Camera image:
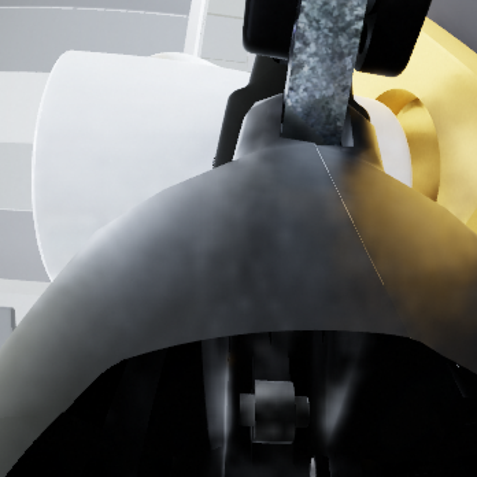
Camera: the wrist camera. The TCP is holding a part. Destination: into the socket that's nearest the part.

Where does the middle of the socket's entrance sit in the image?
(386, 171)

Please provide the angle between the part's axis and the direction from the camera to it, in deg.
59°

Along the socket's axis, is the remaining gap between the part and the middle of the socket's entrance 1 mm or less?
no

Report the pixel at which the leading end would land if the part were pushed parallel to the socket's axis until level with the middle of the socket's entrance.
(382, 178)

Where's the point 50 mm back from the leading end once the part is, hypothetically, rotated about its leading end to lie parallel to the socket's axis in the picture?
(254, 171)

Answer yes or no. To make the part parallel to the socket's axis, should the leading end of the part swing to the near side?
yes

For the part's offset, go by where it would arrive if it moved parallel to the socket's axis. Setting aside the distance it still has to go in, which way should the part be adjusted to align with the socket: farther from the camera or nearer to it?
Nearer

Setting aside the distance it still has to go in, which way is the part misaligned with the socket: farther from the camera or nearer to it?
Farther

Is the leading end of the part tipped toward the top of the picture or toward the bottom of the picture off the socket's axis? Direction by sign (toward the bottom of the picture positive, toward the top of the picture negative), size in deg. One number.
-1
